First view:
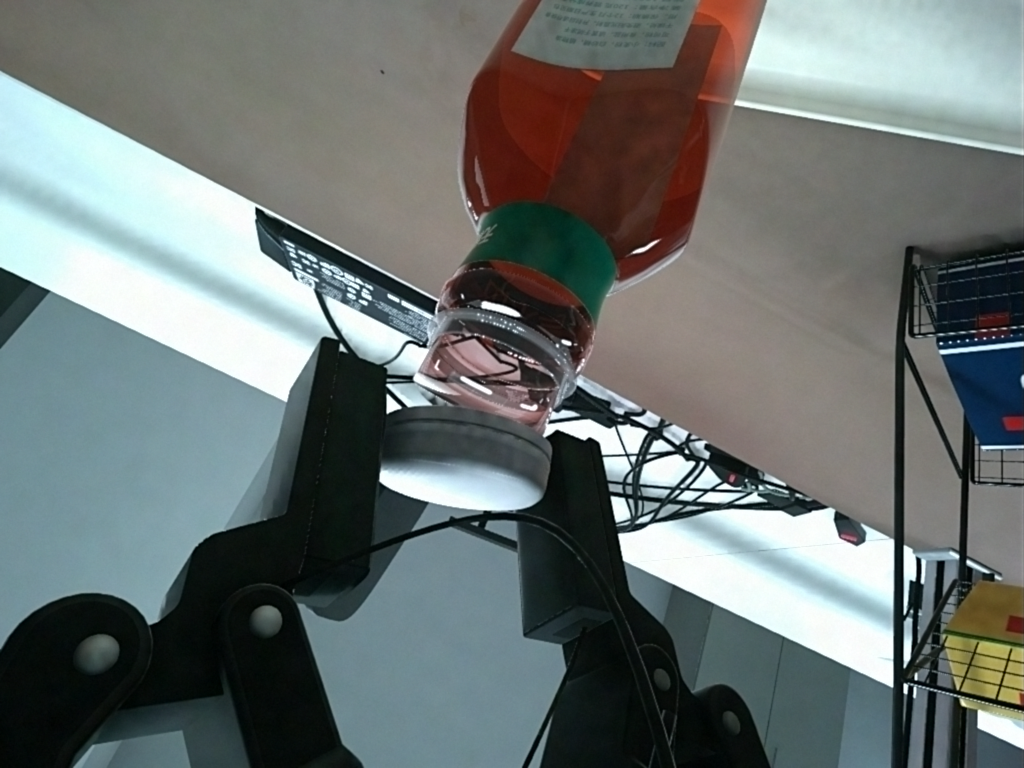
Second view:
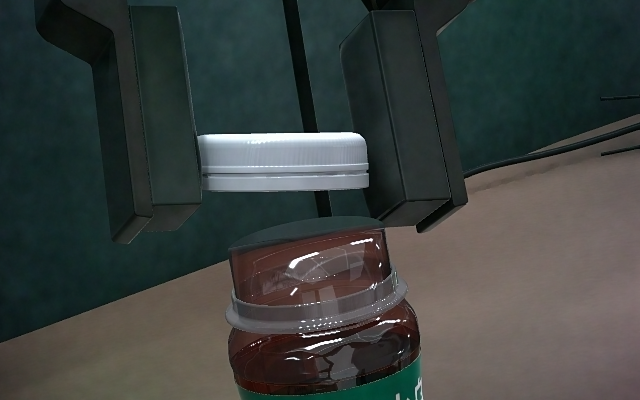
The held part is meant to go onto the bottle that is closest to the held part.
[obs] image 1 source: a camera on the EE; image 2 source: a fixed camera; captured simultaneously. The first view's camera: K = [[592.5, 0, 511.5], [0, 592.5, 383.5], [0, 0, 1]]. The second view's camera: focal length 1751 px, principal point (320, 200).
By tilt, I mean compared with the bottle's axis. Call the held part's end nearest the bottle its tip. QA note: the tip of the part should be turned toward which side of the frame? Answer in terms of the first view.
Right

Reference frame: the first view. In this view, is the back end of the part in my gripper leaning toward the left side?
No

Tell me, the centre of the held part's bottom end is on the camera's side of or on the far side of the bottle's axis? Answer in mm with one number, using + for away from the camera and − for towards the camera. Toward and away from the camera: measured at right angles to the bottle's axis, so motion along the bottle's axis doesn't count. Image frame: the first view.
-6.5

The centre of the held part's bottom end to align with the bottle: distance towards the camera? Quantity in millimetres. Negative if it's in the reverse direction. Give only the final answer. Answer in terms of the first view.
-6.5
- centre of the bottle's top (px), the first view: (478, 407)
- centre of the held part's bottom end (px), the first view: (465, 439)
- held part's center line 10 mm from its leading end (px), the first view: (458, 481)
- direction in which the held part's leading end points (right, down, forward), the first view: [0.13, -0.90, 0.42]
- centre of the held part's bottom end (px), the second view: (278, 188)
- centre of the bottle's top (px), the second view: (305, 238)
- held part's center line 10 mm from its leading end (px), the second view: (278, 143)
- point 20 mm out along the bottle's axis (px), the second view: (291, 150)
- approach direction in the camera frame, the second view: [0.15, 0.96, 0.23]
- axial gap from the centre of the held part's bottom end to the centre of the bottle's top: 11.0 mm
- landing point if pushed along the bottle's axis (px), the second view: (286, 235)
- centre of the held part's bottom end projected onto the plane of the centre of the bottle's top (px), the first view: (483, 399)
